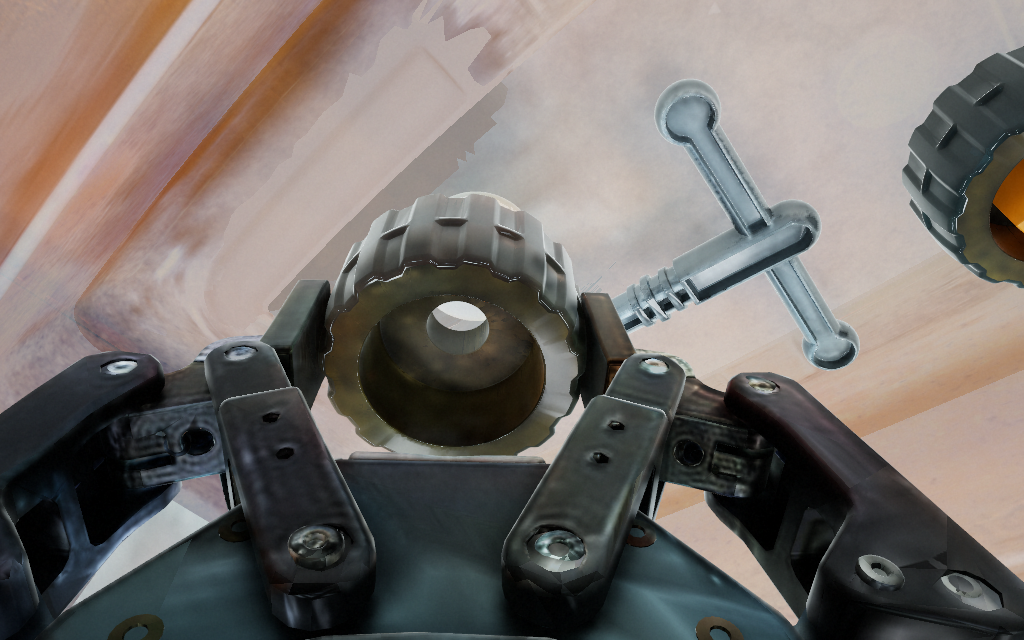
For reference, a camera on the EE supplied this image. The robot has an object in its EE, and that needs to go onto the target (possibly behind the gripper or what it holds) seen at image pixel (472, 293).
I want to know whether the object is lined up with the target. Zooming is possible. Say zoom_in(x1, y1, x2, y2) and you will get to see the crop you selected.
zoom_in(300, 140, 620, 460)
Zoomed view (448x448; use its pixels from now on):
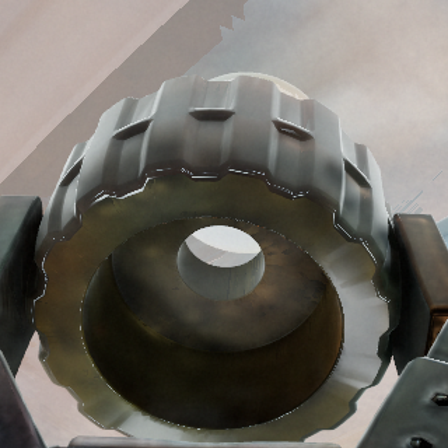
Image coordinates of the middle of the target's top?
[241, 214]
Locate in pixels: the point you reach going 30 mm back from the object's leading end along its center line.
[213, 325]
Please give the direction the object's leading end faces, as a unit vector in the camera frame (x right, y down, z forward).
[0.00, -0.52, 0.85]
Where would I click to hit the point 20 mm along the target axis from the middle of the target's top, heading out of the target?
[233, 280]
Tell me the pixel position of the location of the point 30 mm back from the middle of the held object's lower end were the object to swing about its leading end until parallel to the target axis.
[209, 340]
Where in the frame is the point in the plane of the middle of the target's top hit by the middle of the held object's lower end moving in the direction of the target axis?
[227, 212]
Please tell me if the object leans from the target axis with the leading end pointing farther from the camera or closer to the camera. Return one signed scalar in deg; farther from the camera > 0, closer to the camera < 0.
+6.1
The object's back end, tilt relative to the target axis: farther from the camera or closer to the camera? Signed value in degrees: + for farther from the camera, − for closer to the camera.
-6.1
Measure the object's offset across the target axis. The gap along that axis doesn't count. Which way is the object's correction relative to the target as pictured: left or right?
Right
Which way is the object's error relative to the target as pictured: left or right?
Left
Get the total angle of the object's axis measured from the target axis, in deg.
6.1°
